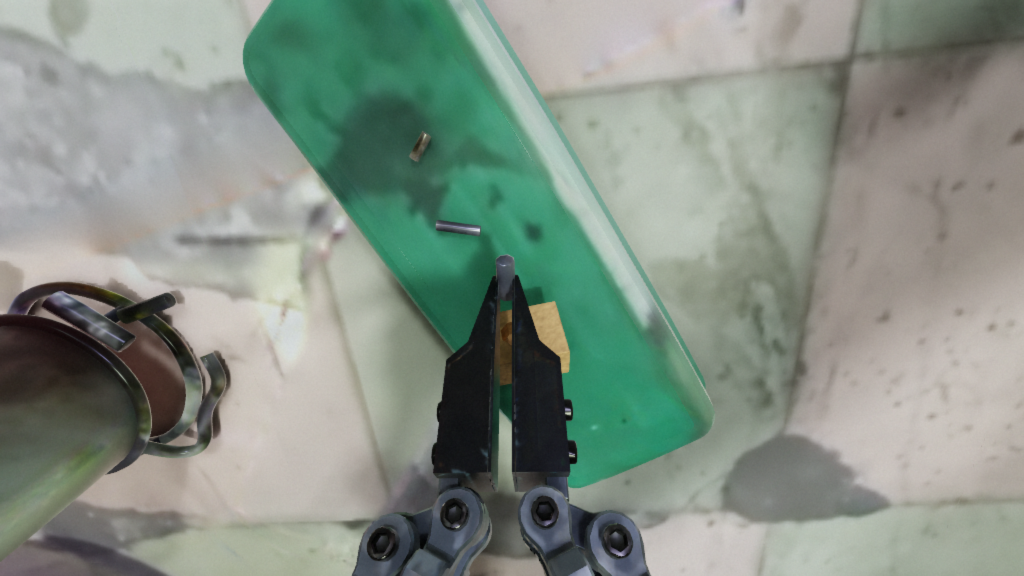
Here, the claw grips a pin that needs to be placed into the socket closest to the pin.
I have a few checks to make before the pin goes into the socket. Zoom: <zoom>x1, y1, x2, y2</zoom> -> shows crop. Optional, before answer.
<zoom>460, 230, 620, 390</zoom>
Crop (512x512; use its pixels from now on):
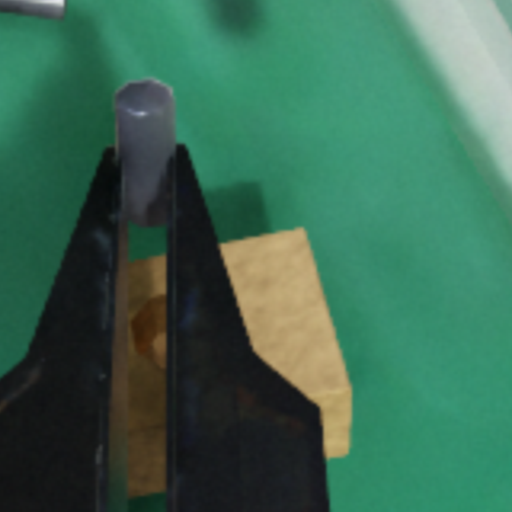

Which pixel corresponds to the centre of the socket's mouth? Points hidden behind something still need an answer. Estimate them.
[176, 329]

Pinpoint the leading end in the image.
[149, 208]

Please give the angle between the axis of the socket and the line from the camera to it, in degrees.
30.8

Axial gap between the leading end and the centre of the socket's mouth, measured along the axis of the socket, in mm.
28.8 mm

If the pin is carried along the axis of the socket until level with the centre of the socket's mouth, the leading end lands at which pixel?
[175, 348]

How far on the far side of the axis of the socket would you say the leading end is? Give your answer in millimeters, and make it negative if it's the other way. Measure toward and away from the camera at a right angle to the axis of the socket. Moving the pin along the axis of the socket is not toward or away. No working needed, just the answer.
-2.6

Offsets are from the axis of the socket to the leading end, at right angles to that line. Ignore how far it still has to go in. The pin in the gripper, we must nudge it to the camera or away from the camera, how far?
Away from the camera, 2.6 mm.

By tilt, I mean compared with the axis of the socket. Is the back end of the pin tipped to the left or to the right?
right
